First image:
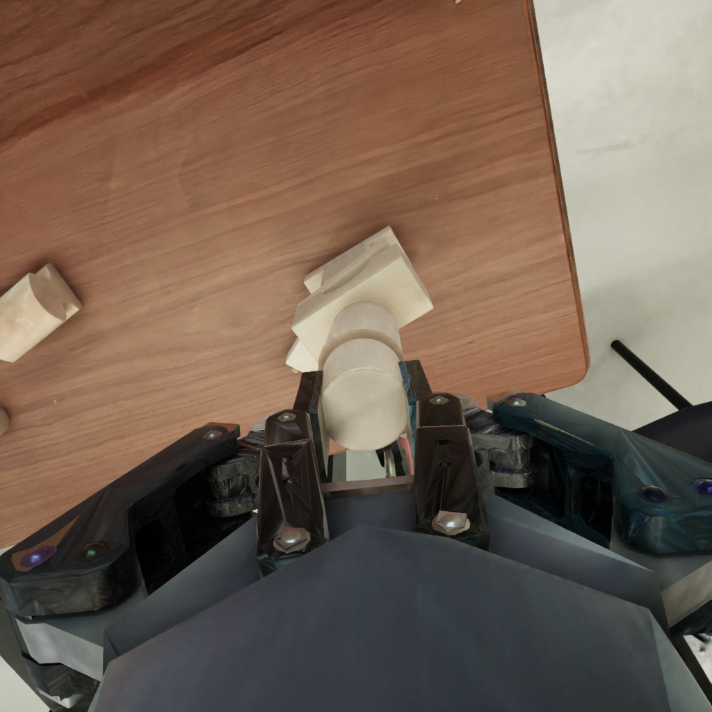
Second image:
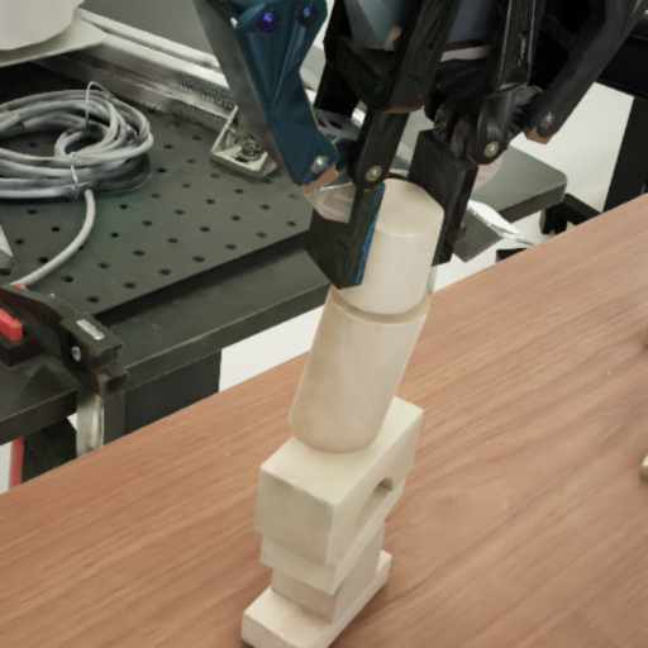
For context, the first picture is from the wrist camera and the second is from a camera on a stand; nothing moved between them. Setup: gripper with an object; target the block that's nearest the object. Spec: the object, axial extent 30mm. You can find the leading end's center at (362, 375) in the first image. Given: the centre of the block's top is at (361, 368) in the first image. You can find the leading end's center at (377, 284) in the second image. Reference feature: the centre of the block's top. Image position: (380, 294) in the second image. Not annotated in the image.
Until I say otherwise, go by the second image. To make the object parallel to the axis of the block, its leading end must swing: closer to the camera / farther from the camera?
Closer
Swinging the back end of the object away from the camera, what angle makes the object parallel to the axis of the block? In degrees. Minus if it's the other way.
5
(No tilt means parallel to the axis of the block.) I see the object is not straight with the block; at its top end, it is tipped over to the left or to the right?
It is tipped to the right.
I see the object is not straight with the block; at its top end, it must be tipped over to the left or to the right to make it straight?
It must be tipped to the left.
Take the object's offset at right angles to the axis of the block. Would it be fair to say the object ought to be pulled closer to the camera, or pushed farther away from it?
pulled
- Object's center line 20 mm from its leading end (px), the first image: (364, 398)
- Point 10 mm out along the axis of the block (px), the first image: (361, 381)
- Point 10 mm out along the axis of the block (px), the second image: (384, 267)
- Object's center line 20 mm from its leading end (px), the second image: (389, 232)
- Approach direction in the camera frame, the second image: [-0.11, 0.82, 0.56]
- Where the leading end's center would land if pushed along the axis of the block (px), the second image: (376, 292)
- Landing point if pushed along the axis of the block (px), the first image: (362, 372)
